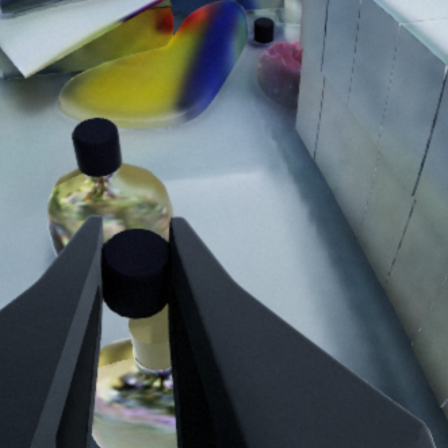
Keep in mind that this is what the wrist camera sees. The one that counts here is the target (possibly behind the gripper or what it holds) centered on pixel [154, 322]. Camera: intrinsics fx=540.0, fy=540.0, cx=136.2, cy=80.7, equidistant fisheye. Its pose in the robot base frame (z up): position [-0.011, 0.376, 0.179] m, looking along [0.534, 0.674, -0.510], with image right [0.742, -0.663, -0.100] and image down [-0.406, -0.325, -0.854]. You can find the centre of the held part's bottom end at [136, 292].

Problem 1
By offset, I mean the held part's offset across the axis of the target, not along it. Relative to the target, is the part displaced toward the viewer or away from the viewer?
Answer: Away from the viewer
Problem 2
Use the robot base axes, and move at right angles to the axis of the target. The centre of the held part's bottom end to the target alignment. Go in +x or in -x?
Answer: -x
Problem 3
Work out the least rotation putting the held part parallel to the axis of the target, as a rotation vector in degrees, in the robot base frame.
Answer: [-4, -5, 0]
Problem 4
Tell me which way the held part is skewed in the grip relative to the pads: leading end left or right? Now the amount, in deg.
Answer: 0°
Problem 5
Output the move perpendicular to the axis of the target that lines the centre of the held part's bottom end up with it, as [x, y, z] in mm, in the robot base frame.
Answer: [-1.2, -6.8, 0.0]
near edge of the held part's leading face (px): [140, 320]
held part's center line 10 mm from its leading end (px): [136, 264]
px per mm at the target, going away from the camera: 3.7
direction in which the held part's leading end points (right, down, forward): [-0.01, 0.86, 0.51]
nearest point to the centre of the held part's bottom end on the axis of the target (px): [153, 312]
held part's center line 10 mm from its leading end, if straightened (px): [131, 264]
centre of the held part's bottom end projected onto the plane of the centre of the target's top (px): [138, 302]
